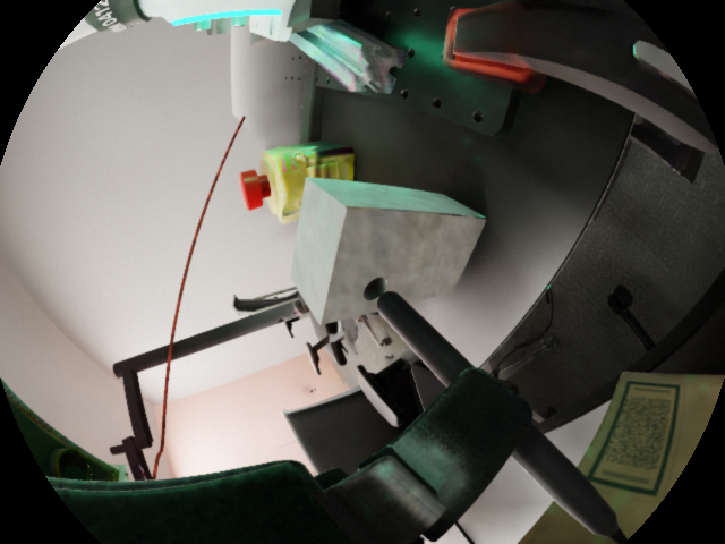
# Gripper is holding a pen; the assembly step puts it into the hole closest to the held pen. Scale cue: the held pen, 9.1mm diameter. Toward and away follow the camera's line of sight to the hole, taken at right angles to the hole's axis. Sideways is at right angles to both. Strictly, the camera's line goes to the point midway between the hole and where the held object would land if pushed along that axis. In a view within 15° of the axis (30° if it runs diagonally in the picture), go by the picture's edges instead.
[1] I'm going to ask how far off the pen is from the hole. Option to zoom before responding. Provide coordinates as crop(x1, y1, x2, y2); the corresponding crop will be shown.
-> crop(320, 240, 480, 400)
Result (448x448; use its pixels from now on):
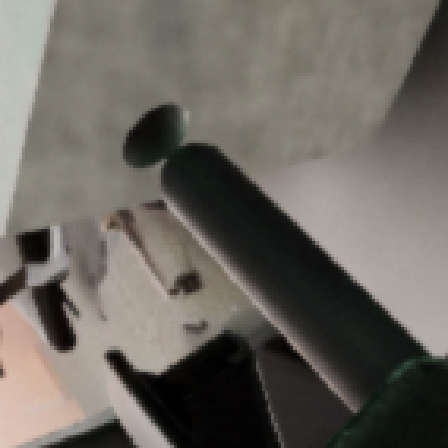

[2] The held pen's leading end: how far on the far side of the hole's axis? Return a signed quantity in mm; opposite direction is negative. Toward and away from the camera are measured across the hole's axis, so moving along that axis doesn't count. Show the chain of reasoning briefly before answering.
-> Leading end at [183, 166], hole at [156, 136]
Gap along the axis ≈ 9.5 mm
Pushed straight in, it lands at [141, 121]
Its miss has a component of 21.5 px toward the camera
Scale that way ≈ 4.48 px/mm
Offset = 21.5 / 4.48 = 4.8 mm
Answer: -4.8

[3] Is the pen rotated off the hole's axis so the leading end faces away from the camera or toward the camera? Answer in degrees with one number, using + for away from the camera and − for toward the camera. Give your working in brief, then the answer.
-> If it were straight, the pen would be seen about 57° from end-on
It's seen about 53° from end-on
Its tail end leans 57 - 53 = 4° toward the camera, so its leading end points away from the camera
Answer: 4

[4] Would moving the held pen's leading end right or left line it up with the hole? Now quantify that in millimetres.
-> Right, 0.1 mm
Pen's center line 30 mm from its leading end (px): [346, 335]
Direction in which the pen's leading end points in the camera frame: [-0.50, -0.50, 0.71]
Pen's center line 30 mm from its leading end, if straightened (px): [348, 342]
